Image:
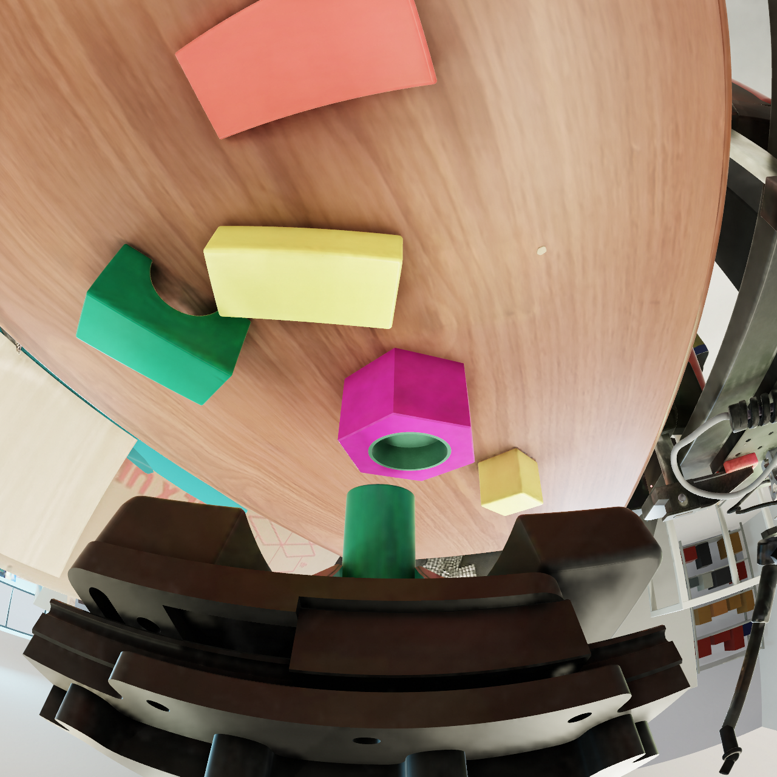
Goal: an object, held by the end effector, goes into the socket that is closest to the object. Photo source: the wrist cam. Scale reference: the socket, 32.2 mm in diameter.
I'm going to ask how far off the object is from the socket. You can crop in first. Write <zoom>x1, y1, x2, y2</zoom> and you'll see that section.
<zoom>280, 370, 540, 630</zoom>
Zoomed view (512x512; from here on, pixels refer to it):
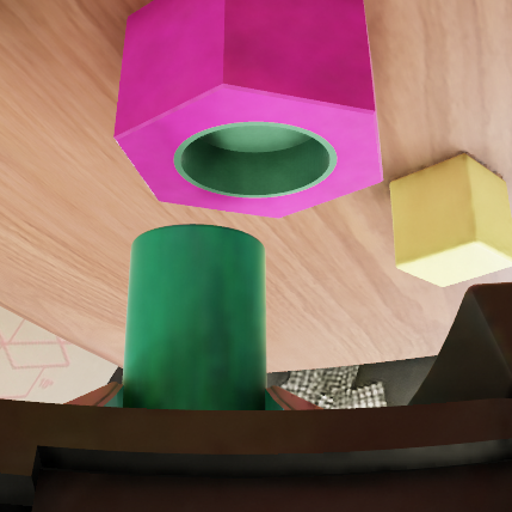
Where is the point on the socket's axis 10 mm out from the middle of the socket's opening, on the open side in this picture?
(255, 205)
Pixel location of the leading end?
(198, 247)
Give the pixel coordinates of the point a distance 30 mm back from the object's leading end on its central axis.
(194, 379)
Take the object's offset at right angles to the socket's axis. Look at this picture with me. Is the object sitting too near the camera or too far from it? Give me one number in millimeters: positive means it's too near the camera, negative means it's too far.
-14 mm
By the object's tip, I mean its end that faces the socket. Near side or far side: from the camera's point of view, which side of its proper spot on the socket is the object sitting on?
Far side
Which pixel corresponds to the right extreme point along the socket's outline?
(329, 164)
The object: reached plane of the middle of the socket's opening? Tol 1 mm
No
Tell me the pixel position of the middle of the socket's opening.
(255, 163)
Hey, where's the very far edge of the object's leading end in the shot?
(199, 269)
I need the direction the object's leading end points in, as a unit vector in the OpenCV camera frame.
[0.02, -0.81, 0.59]
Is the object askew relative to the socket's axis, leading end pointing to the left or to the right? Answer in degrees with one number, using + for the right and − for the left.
0
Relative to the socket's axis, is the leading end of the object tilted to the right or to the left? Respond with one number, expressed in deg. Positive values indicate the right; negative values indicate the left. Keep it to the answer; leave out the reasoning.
0
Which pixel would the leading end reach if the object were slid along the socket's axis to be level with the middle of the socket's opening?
(200, 190)
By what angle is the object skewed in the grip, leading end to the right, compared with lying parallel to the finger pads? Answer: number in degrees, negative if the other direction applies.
1
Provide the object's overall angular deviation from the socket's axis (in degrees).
1 degree
